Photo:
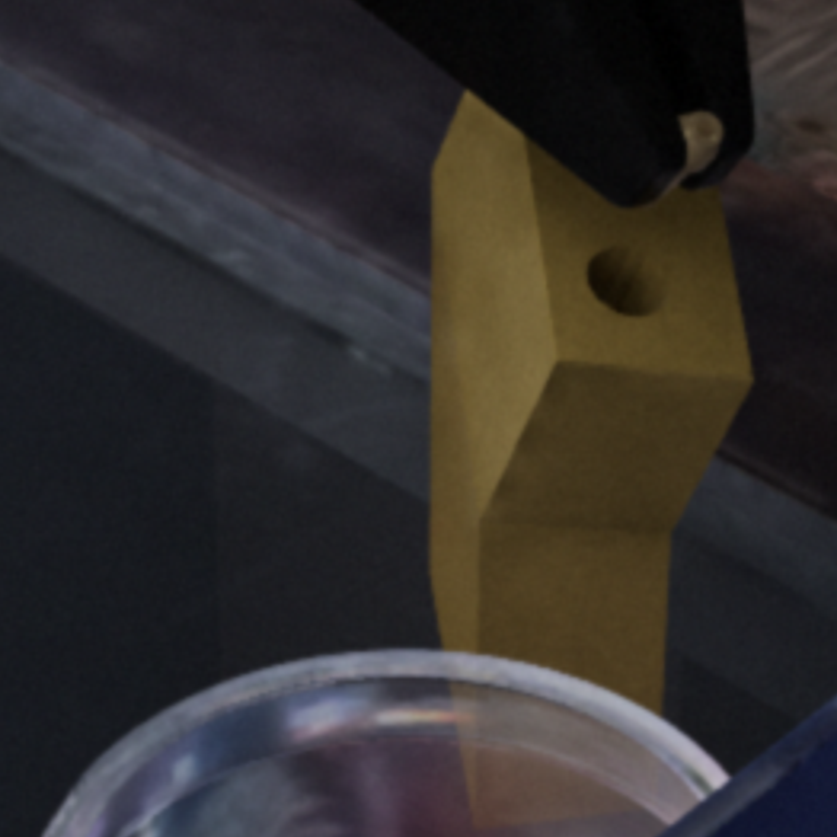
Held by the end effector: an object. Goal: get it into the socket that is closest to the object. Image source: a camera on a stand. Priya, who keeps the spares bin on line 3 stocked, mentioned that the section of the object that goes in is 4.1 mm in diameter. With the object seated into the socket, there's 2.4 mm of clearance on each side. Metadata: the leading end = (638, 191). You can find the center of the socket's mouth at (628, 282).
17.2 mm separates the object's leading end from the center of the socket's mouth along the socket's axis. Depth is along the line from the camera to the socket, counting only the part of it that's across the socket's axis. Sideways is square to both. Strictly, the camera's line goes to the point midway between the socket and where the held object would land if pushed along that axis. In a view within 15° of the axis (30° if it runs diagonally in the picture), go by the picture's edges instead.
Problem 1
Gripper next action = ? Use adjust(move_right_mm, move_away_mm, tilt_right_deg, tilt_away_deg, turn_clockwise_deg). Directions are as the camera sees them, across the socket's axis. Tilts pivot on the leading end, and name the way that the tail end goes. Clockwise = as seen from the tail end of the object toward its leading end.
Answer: adjust(3.1, 4.1, -12, 10, 0)

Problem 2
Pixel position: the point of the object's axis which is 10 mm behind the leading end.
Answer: (681, 151)

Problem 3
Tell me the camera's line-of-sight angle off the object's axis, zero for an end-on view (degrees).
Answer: 35.6°

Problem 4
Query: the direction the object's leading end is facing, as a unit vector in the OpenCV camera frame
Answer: [-0.40, 0.37, 0.84]

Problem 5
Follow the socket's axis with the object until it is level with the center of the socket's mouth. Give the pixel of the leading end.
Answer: (588, 295)

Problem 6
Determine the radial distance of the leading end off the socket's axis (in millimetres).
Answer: 5.1 mm
